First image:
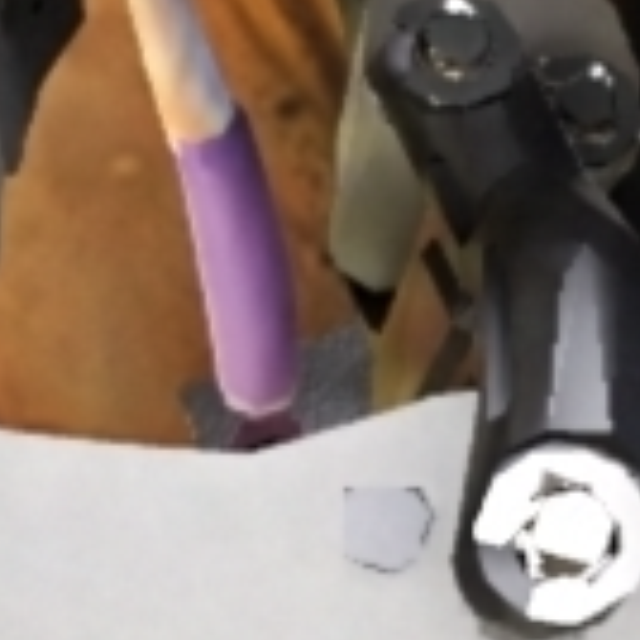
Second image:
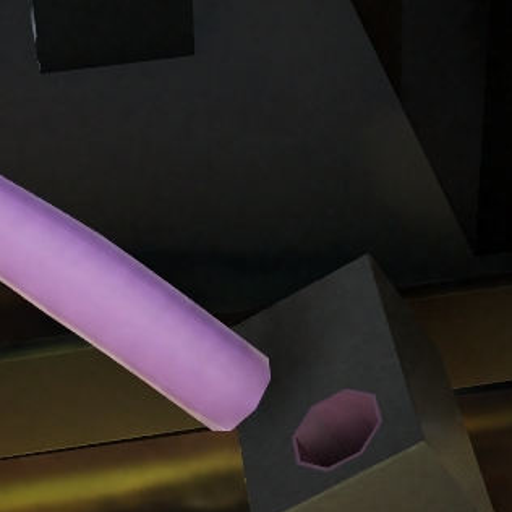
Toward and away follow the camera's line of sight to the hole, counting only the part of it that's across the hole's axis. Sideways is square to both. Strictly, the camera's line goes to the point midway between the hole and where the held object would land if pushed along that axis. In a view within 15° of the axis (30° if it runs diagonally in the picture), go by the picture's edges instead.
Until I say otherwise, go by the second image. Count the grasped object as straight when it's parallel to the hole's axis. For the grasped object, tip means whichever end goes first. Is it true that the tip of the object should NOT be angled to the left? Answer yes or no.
no
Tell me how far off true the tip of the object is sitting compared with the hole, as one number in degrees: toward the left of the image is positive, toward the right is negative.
-13°
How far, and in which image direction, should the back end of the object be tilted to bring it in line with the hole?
13° to the right
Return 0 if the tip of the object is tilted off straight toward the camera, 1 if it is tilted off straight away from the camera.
0
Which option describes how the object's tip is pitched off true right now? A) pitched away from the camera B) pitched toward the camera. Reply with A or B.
B
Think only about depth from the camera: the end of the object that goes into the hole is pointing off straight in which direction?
Toward the camera
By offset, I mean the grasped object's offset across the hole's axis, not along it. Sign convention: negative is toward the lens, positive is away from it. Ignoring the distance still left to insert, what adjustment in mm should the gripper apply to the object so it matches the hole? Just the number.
-4.6
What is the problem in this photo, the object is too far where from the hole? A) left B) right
A
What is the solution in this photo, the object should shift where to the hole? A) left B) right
B
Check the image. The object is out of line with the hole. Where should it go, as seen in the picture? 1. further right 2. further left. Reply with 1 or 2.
1
